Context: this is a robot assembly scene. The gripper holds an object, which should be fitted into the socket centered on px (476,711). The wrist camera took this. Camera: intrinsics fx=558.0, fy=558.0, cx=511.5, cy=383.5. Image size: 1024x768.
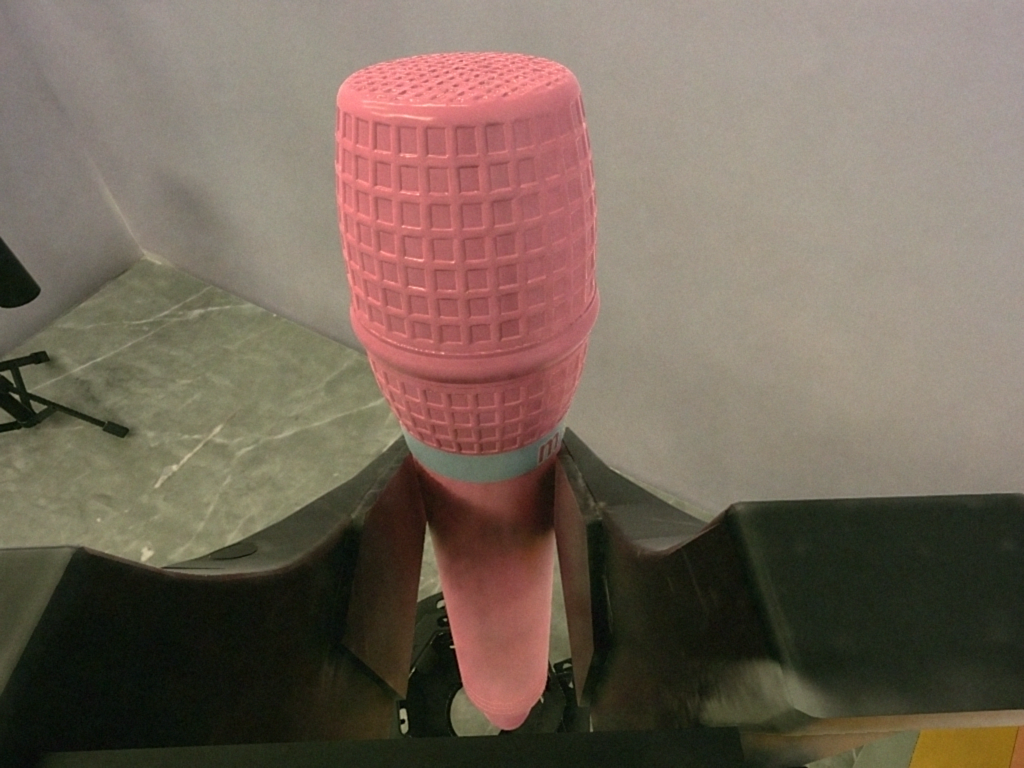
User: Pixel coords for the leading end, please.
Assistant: (507, 709)

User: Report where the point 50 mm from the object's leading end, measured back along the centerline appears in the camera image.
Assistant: (503, 654)

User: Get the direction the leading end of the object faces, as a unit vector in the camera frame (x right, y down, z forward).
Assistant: [0.02, 0.76, 0.64]

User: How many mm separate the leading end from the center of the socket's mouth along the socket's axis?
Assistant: Hard to tell when looking along the axis: probably 25 to 57 mm. A look from the side would help.

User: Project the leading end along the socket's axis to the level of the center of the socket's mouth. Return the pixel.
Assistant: (508, 722)

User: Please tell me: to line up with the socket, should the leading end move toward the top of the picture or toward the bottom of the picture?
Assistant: up

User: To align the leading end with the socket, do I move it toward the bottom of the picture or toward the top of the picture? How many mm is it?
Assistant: up, 4.7 mm

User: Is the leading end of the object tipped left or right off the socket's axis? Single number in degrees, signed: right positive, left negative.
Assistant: +1

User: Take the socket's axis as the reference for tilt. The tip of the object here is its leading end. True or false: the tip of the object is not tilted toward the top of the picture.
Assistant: True

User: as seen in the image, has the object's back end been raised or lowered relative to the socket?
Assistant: it's been raised.
